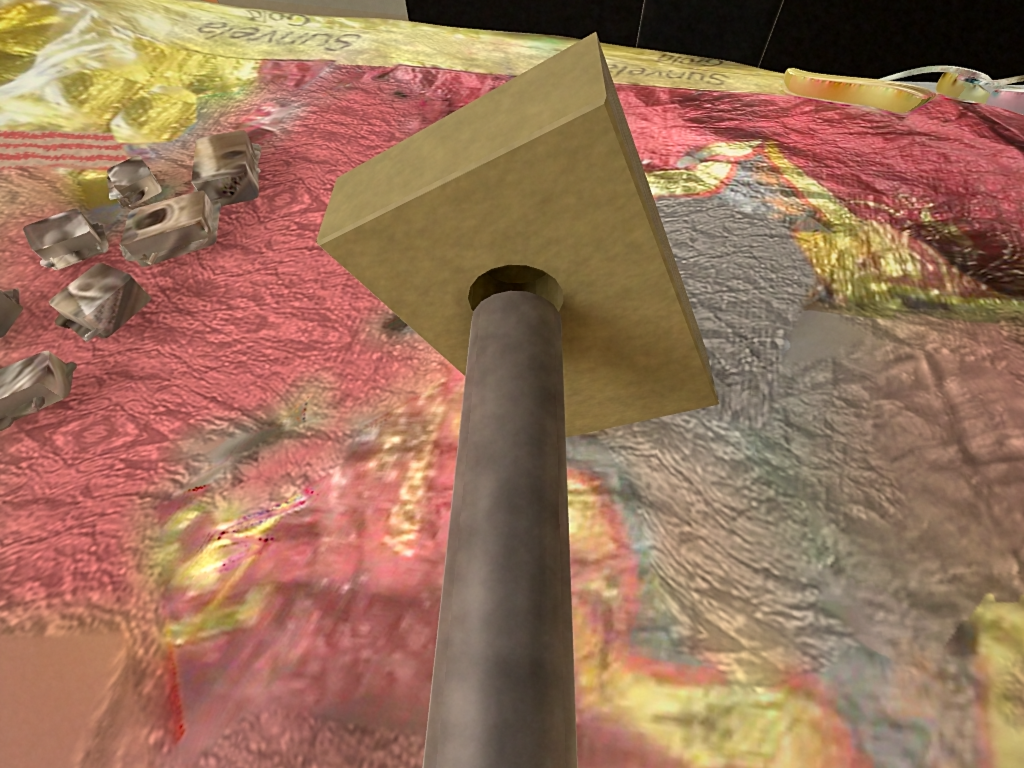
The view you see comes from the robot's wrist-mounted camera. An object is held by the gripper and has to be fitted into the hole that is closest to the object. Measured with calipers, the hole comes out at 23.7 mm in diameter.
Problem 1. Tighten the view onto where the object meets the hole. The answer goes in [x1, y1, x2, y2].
[260, 178, 850, 768]
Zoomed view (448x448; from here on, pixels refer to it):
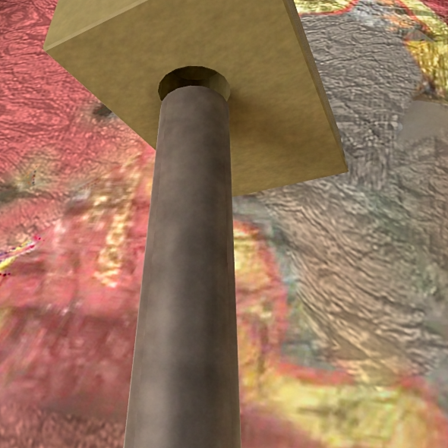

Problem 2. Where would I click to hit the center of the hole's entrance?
(194,92)

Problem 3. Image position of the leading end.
(194,110)

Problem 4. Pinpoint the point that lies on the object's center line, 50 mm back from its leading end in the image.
(189,259)

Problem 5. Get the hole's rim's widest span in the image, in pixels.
73 px

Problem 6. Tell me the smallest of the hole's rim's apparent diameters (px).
49 px

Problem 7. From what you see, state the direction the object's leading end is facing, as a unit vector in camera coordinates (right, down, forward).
[0.03, -0.81, 0.59]

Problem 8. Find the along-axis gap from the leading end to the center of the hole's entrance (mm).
5.2 mm

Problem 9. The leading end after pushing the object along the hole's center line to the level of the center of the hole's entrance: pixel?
(194,98)

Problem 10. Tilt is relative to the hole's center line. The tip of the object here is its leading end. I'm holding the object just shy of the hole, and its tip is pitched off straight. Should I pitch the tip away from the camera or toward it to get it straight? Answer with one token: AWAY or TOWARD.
TOWARD

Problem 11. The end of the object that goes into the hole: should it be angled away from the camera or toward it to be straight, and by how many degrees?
Toward the camera, 4°

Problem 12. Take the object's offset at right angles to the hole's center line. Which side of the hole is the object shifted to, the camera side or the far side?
The far side, 3.1 mm.

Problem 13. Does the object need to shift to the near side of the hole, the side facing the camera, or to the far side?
near

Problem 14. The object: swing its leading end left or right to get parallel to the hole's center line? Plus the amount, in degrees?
Left, 1 degree
